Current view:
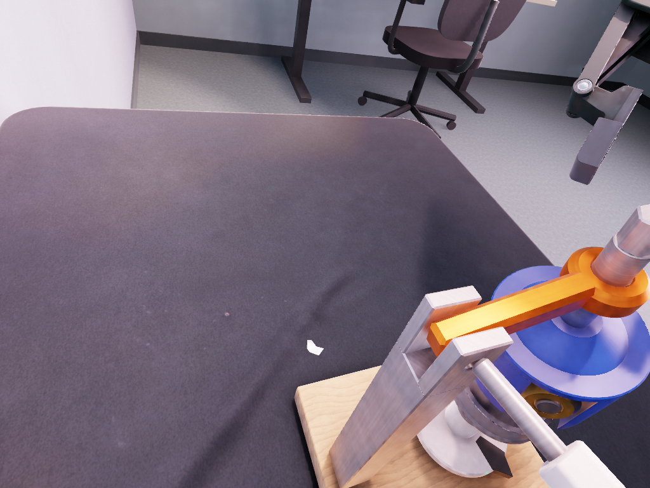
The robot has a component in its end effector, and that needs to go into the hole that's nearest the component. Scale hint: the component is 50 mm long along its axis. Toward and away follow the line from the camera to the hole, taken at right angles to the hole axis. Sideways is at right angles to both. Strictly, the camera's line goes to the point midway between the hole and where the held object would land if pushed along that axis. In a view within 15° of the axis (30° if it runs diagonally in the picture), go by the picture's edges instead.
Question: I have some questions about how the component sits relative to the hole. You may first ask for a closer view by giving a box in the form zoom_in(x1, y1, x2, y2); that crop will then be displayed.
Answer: zoom_in(420, 260, 610, 450)
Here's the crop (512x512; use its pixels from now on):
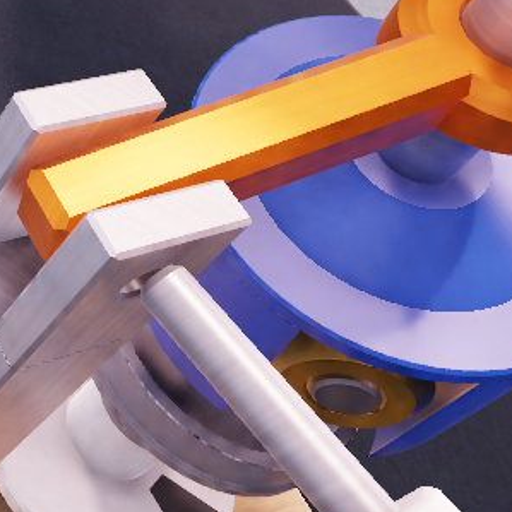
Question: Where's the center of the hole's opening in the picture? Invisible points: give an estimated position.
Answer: (145, 281)
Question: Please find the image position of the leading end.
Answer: (156, 277)
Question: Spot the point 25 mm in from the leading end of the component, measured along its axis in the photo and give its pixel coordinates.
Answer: (345, 495)
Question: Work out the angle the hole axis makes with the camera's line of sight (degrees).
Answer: 76°
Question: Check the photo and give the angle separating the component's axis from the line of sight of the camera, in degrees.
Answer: 82°
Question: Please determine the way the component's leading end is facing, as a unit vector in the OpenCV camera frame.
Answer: [-0.50, -0.66, 0.56]
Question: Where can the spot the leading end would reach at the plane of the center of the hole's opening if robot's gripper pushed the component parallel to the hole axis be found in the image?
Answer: (146, 262)
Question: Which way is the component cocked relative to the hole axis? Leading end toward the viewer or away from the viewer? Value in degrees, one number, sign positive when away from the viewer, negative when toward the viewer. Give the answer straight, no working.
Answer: -6
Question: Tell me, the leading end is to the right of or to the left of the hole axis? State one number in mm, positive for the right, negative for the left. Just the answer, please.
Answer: 1.3
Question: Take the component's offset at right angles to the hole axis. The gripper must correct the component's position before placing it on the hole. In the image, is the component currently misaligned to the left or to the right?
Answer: To the right
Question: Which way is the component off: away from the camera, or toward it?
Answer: toward
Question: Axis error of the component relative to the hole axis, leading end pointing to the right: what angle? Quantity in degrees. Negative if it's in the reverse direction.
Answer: -10
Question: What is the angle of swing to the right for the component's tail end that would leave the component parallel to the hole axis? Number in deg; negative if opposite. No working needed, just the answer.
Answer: -10
